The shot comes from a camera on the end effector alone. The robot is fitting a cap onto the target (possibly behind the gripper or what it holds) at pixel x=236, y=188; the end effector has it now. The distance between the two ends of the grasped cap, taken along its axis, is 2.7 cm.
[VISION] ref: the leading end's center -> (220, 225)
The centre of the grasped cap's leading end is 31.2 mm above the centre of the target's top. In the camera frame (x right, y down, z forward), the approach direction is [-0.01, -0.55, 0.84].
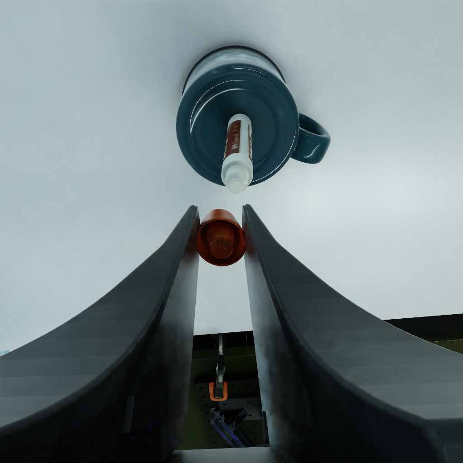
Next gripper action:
Swing the cap's tail end 14 degrees further from the camera, pivoting on its leading end. Shift the cap 7.8 mm to the right. Then push it straight on.
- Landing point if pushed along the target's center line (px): (220, 191)
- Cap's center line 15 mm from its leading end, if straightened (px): (219, 246)
